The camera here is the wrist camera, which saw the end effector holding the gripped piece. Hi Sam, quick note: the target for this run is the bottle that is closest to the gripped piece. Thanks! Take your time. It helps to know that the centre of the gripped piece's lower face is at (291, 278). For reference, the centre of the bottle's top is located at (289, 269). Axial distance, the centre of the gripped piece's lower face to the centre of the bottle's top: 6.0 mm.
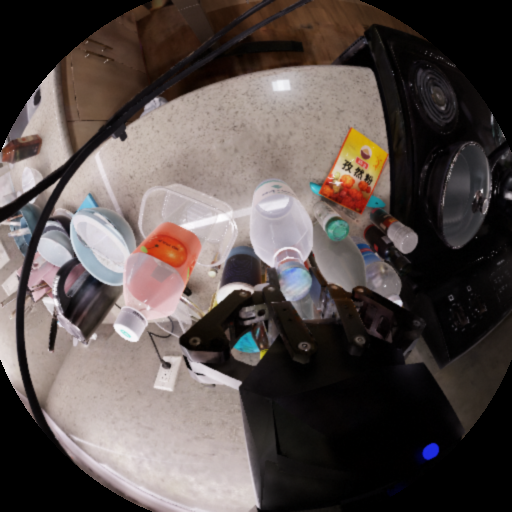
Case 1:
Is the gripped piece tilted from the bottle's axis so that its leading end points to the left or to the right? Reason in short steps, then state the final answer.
Leading end at (291, 278)
10 mm back along its center line: (293, 282)
If it were straight, that would be at (292, 285)
The difference has a component of 0.9 px to the right
At about 1.16 px/mm, that's 0.9 / 1.16 = 0.8 mm
Its tail end leans asin(0.8 / 10) = 5° that way, so its leading end points to the left
Answer: left

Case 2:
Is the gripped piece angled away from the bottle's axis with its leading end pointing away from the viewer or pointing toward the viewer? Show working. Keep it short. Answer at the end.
If it were straight, the gripped piece would be seen about 40° from end-on
It's seen about 26° from end-on
Its tail end leans 40 - 26 = 14° toward the viewer, so its leading end points away from the viewer
Answer: away

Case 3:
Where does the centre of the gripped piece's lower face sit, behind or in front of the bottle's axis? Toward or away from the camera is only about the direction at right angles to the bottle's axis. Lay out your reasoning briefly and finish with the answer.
Leading end at (291, 278), bottle at (289, 269)
Gap along the axis ≈ 6.0 mm
Pushed straight on, it lands at (290, 274)
Its miss has a component of 5.0 px away from the viewer
Scale that way ≈ 0.85 px/mm
Offset = 5.0 / 0.85 = 5.9 mm
Answer: behind

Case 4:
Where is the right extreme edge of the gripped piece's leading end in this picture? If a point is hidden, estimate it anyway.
(308, 273)

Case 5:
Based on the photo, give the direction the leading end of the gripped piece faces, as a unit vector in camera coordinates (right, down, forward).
[0.00, -0.30, 0.95]

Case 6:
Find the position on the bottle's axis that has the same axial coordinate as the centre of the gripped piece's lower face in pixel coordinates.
(290, 273)
